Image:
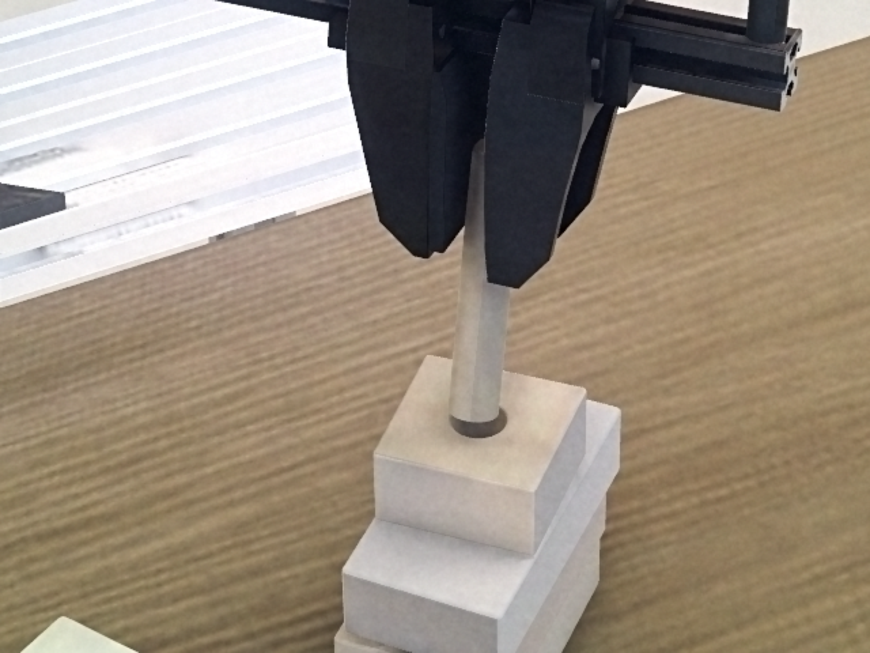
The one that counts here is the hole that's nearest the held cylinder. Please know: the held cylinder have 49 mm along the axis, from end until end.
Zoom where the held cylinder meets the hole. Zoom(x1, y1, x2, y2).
zoom(340, 210, 630, 500)
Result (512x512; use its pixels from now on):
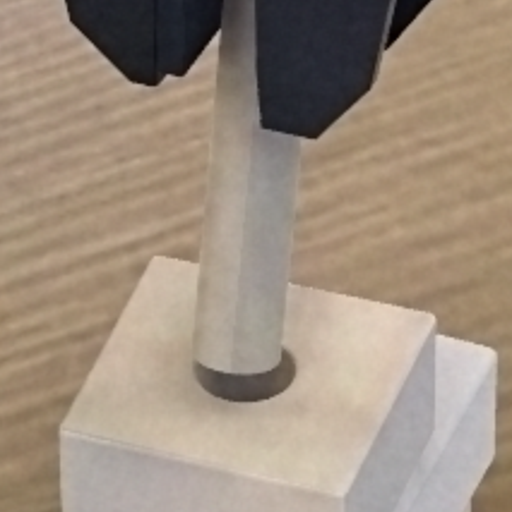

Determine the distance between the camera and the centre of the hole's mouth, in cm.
57.7 cm

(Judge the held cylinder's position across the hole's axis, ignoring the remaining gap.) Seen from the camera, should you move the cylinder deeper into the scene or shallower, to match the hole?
Deeper

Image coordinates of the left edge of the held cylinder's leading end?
[191, 351]

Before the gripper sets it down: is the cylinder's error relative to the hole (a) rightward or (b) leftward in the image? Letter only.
b

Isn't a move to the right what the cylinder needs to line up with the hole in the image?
Yes

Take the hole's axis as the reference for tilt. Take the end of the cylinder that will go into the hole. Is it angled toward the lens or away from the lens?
Toward the lens

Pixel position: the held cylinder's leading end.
[236, 355]

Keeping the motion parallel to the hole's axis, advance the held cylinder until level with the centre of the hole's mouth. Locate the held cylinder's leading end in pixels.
[236, 377]

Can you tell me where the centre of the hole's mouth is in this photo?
[245, 368]

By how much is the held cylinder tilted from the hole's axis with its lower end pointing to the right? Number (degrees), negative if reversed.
-5.3
